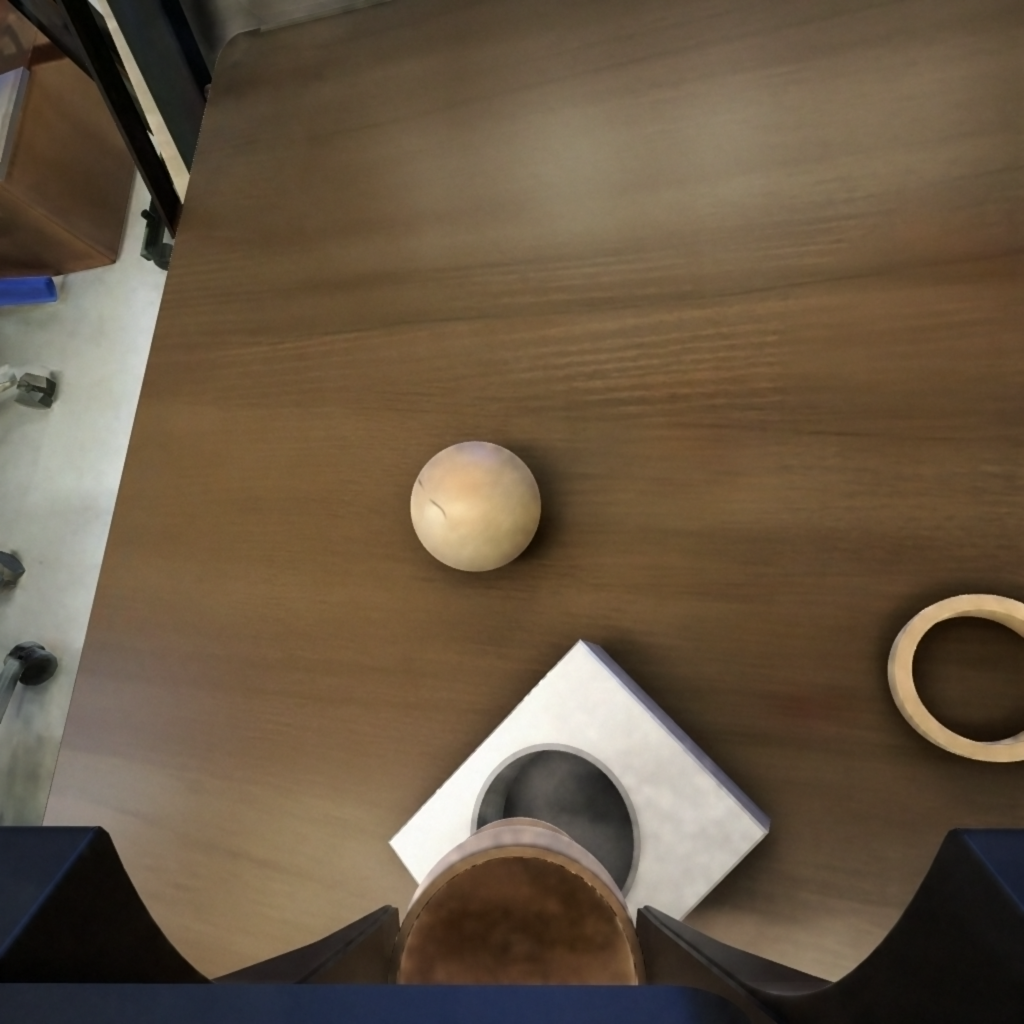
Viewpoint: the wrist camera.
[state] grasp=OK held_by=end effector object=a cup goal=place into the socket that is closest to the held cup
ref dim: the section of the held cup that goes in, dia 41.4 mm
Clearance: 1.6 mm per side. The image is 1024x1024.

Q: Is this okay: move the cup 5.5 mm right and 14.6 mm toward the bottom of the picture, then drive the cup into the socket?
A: No. That move goes the wrong way. Tilt the cup's tail end 19° left, pivoting on its leading end. Move the cup 5.5 mm right and 14.6 mm toward the top of the picture. Then slide it straight in.
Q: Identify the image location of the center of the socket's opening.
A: (552,835)
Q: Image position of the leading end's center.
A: (518,904)
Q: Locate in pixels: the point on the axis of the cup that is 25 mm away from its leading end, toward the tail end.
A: (518,933)
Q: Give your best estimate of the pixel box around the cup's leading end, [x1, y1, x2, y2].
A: [437, 817, 600, 996]
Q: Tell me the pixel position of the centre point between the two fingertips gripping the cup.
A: (512,924)
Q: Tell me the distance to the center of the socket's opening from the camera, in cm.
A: 21.6 cm
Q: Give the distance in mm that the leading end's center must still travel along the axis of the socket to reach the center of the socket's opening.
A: 11.3 mm
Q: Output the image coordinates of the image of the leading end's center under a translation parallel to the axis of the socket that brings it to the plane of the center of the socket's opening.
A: (533,894)
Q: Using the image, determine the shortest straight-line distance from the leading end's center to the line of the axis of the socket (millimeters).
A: 15.7
